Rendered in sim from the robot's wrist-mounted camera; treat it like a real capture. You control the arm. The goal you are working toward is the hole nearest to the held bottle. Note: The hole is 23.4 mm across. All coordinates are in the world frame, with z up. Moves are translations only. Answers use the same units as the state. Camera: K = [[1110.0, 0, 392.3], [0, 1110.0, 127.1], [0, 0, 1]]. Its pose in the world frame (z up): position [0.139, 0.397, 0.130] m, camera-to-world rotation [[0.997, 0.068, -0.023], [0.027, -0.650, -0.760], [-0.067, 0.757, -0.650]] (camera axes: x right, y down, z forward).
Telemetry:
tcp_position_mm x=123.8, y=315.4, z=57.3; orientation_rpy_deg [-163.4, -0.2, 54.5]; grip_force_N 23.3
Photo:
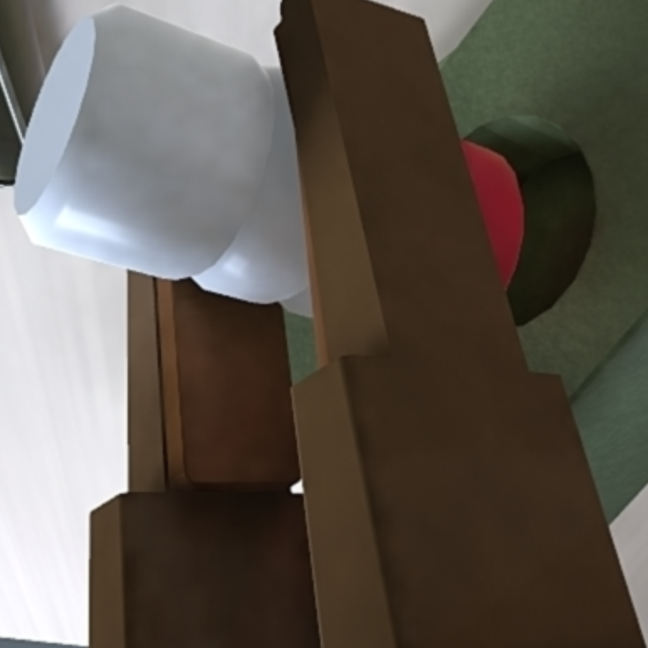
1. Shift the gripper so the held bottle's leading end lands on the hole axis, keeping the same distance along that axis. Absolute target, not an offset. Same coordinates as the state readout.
x=124.9, y=317.7, z=54.2
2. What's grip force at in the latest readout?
23.3 N
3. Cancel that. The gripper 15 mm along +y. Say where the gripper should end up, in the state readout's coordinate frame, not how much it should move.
x=123.8, y=330.4, z=57.3
